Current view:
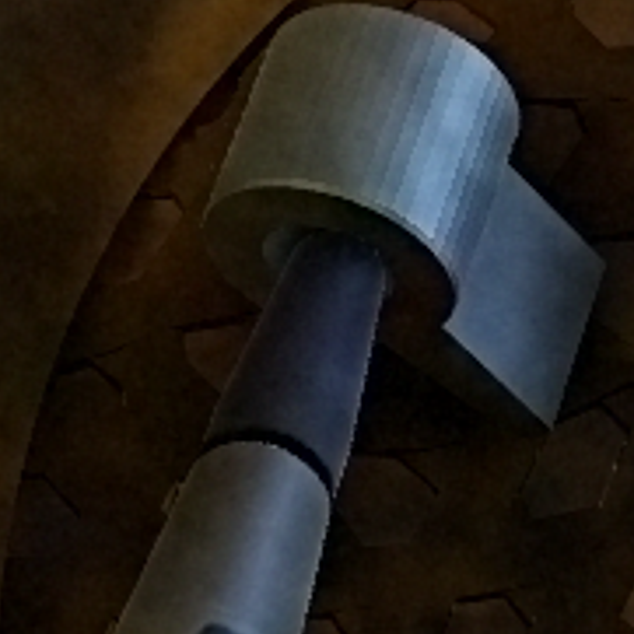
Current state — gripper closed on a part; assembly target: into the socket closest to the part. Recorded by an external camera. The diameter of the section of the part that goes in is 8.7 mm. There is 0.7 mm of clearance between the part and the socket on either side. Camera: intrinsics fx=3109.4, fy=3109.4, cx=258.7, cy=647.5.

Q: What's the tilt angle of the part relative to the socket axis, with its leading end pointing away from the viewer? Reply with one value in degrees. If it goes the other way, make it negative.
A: 21
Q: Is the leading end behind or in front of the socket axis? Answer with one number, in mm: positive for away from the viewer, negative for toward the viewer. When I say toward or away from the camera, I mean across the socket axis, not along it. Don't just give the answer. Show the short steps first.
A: Leading end at [338, 267], socket at [327, 267]
Gap along the axis ≈ 1.1 mm
Pushed straight in, it lands at [343, 255]
Its miss has a component of 16.9 px toward the viewer
Scale that way ≈ 7.13 px/mm
Offset = 16.9 / 7.13 = 2.4 mm
So: -2.4
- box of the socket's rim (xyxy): [262, 225, 393, 308]
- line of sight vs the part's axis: 39°
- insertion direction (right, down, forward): [0.31, -0.86, 0.40]
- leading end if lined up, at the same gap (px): [323, 280]
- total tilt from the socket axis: 21°
